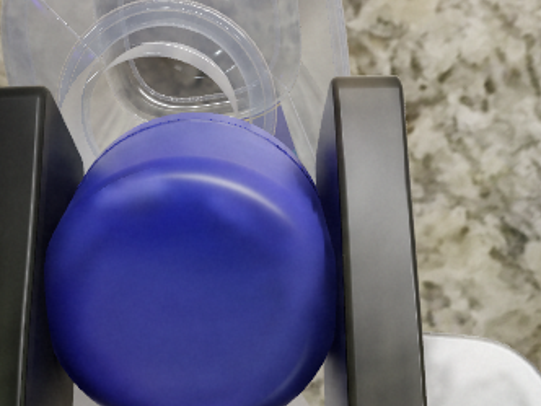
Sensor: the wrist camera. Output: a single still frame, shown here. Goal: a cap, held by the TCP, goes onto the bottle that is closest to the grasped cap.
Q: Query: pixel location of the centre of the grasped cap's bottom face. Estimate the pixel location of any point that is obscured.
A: (197, 237)

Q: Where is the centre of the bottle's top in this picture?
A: (154, 142)

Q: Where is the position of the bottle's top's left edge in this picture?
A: (56, 120)

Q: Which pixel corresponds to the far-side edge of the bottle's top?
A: (136, 233)

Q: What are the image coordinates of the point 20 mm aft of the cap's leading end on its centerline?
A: (188, 308)

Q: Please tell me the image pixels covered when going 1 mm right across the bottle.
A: 7.8

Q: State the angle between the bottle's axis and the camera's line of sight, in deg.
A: 13.8 deg

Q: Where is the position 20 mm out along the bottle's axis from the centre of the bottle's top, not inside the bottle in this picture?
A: (138, 184)

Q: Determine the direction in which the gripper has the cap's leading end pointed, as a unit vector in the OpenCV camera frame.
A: [0.06, -0.35, 0.93]

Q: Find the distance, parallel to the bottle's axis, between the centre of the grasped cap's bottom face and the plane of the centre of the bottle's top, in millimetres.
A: Can't tell exactly when looking along the axis: probably 0 to 12 mm. A look from the side would help.

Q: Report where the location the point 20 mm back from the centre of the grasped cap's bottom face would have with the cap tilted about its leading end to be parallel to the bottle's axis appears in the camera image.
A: (190, 305)

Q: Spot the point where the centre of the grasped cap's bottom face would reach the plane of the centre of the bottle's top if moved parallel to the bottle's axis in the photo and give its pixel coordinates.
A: (199, 217)

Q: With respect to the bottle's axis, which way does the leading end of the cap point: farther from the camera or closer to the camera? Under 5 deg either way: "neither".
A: neither

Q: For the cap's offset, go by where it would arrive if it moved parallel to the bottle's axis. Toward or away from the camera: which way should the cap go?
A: Toward the camera

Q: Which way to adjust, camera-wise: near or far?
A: Near.

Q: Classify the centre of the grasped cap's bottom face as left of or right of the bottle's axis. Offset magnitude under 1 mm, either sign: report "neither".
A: Right

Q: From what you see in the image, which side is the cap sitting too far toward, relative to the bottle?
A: The right
